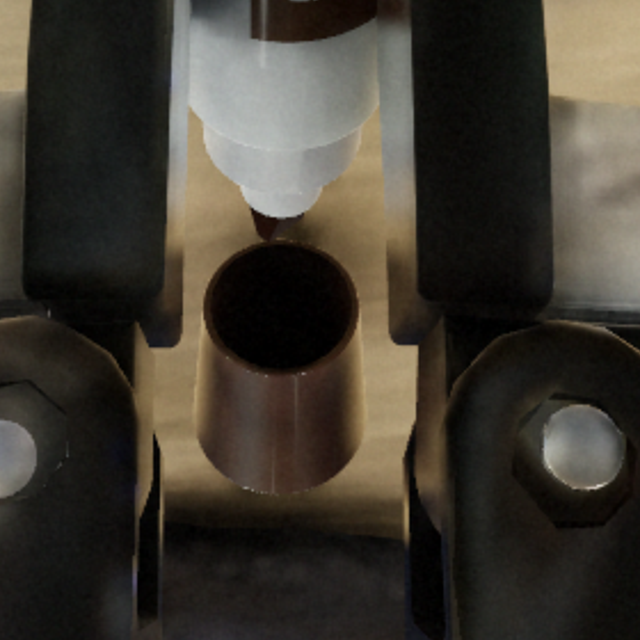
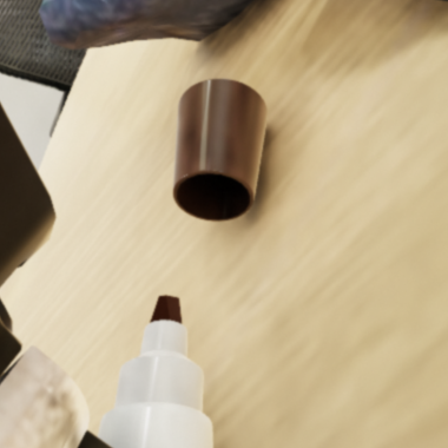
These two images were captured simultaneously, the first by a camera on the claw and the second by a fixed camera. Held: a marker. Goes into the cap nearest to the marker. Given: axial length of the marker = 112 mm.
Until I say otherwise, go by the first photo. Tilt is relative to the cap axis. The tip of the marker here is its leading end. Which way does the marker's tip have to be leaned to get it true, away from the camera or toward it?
Away

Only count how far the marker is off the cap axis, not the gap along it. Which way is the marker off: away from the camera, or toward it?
toward

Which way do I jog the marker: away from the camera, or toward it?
away

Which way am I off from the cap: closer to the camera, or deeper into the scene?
Closer to the camera.
